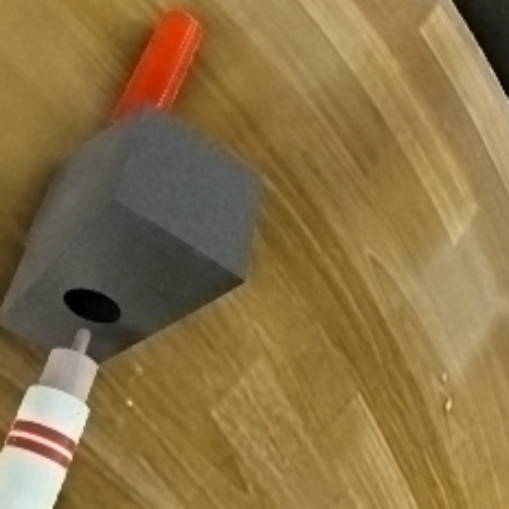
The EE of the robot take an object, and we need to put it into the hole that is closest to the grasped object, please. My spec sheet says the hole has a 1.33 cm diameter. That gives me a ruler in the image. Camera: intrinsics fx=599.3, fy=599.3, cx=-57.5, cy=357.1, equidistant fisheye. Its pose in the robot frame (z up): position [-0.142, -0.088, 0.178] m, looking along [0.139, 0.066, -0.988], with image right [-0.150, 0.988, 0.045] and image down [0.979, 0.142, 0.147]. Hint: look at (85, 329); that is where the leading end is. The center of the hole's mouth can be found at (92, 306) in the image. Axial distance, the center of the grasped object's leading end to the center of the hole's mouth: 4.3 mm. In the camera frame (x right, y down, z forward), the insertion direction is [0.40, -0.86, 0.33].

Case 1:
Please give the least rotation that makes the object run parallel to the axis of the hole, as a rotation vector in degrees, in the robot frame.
[-1, -3, 0]

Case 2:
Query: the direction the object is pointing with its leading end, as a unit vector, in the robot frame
[-0.88, 0.29, -0.38]

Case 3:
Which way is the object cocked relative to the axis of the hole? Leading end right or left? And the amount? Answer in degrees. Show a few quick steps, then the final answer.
Leading end at (85, 329)
30 mm back along its center line: (37, 454)
If it were straight, that would be at (39, 453)
The difference has a component of 1.8 px left
At about 4.85 px/mm, that's 1.8 / 4.85 = 0.4 mm
Its back end leans asin(0.4 / 30) = 1° that way, so its leading end points right
=> right, 1°

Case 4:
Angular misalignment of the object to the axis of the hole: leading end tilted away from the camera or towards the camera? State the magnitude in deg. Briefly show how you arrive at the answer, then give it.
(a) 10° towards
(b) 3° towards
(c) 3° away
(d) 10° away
If it were straight, the object would be seen about 63° from end-on
It's seen about 66° from end-on
Its back end leans 66 - 63 = 3° away from the camera, so its leading end points towards the camera
=> b

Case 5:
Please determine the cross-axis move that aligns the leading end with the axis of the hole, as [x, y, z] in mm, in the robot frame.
[-1.6, -0.9, 2.5]

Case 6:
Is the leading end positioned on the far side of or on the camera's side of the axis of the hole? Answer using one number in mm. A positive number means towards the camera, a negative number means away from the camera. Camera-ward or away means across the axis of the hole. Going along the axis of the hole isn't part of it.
-3.1

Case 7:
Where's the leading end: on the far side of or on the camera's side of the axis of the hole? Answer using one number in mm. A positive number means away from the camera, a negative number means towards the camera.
3.1
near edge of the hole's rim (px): (97, 291)
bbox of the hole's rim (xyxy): [63, 288, 121, 323]
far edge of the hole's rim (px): (87, 319)
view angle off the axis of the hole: 61°
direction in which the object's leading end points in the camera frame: [0.40, -0.87, 0.27]
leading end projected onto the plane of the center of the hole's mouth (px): (91, 313)
